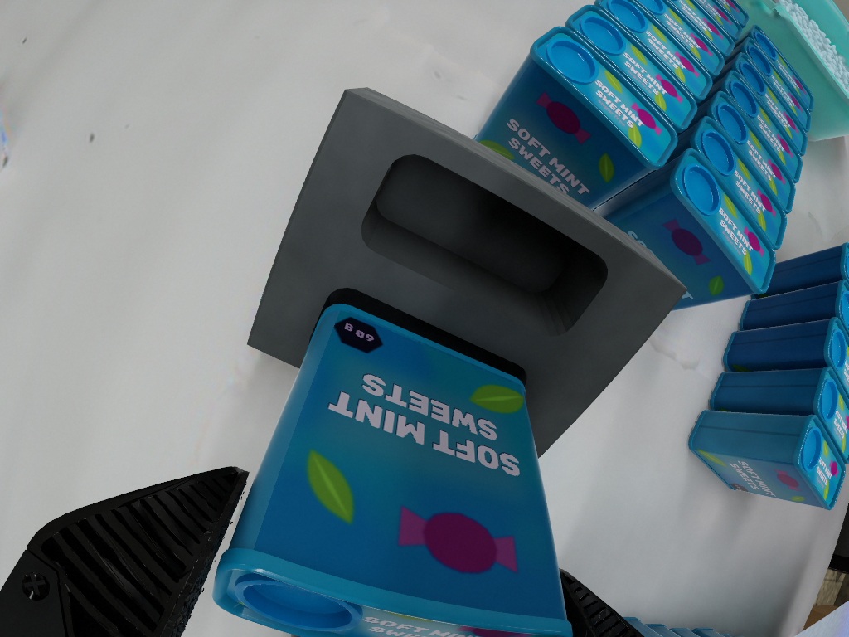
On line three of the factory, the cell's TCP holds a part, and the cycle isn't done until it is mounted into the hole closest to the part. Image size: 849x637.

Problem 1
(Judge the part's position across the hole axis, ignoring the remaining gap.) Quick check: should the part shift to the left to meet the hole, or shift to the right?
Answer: It should shift to the right.
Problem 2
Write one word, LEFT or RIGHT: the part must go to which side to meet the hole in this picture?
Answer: RIGHT
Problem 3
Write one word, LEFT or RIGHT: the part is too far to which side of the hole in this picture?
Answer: LEFT
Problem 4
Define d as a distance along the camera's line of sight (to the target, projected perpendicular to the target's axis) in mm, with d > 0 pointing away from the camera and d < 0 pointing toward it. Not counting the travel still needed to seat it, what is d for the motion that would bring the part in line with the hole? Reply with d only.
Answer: -2
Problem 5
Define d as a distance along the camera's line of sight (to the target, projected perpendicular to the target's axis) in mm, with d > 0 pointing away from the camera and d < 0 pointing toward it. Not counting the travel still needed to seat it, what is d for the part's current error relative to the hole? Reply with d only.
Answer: 2
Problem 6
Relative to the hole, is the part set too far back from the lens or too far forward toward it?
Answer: Too far back from the lens, 2 mm.
